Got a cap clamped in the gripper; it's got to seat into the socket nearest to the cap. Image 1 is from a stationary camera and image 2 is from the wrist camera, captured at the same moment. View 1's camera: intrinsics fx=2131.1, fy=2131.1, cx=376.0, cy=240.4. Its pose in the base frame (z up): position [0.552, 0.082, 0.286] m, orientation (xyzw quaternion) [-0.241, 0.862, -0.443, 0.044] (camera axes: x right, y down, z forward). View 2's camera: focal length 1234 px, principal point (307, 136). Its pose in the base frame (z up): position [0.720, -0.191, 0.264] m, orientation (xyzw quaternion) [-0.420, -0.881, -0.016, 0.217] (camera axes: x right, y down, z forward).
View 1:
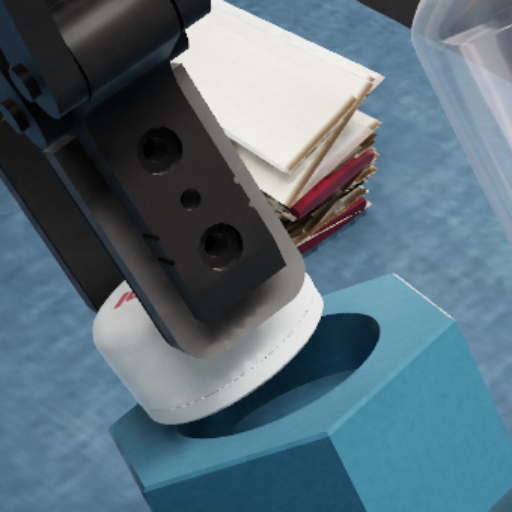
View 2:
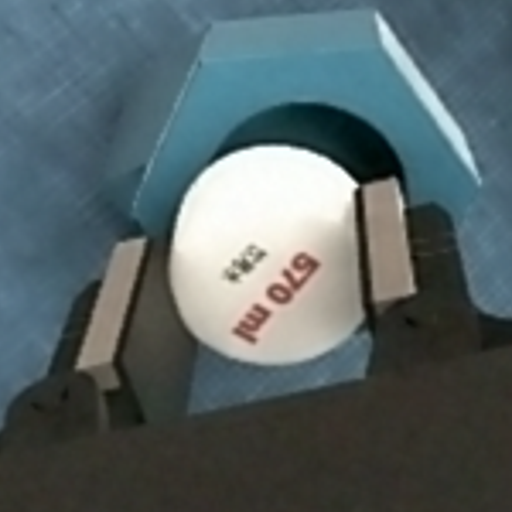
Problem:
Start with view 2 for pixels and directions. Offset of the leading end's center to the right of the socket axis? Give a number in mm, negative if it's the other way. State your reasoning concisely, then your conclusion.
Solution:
Leading end at (275, 230), socket at (305, 200)
Gap along the axis ≈ 3.0 mm
Pushed straight in, it lands at (275, 223)
Its miss has a component of 28.2 px to the left
Scale that way ≈ 5.9 px/mm
Offset = 28.2 / 5.9 = 4.8 mm
Answer: -4.8
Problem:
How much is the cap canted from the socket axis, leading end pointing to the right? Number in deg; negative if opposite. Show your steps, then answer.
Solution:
Leading end at (275, 230)
10 mm back along its center line: (273, 262)
If it were straight, that would be at (273, 254)
The difference has a component of 0.2 px to the left
At about 6.25 px/mm, that's 0.2 / 6.25 = 0.0 mm
Its back end leans asin(0.0 / 10) = 0° that way
Answer: 0
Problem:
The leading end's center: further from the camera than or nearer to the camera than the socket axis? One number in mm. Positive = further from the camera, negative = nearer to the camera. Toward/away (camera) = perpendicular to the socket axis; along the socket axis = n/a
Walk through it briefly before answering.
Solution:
View 2: leading end at (275, 230), socket at (305, 200)
View 1: leading end at (237, 359), socket at (275, 374)
Let g be the gap along the axis, d the offset away from view 2's camera, and s the offset to the right in view 2
s ≈ -4.8 mm
In view 2 it looks 5.0 mm out along the axis: 0.36 g + 0.93 d + 0.03 s = 5.0
In view 1 it looks 4.6 mm out along the axis: 0.94 g + 0.01 d - 0.35 s = 4.6
Solving: g = 3.1 mm, d = 4.3 mm
Answer: 4.3
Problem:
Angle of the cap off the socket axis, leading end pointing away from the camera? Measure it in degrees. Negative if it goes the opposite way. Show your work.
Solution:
If it were straight, the cap would be seen about 23° from end-on
It's seen about 31° from end-on
Its back end leans 31 - 23 = 8° further from the camera, so its leading end points nearer to the camera
Answer: -8
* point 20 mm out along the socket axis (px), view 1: (218, 261)
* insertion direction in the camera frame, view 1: [0.40, 0.86, 0.32]
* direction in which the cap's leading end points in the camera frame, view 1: [0.53, 0.79, 0.32]
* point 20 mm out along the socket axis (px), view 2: (304, 248)
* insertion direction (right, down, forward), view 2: [0.00, -0.31, 0.95]
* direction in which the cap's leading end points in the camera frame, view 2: [0.01, -0.45, 0.89]
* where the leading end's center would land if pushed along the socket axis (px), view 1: (245, 376)
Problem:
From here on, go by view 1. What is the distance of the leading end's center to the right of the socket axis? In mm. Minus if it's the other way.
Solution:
-4.2
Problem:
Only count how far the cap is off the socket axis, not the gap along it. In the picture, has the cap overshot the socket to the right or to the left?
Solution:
It has overshot to the left.
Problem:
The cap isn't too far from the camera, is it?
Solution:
Yes, it is.
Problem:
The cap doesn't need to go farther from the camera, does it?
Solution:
No, it doesn't.
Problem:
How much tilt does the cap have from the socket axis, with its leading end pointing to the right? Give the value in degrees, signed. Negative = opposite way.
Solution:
8
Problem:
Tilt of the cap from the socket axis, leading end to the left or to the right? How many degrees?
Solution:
right, 8°
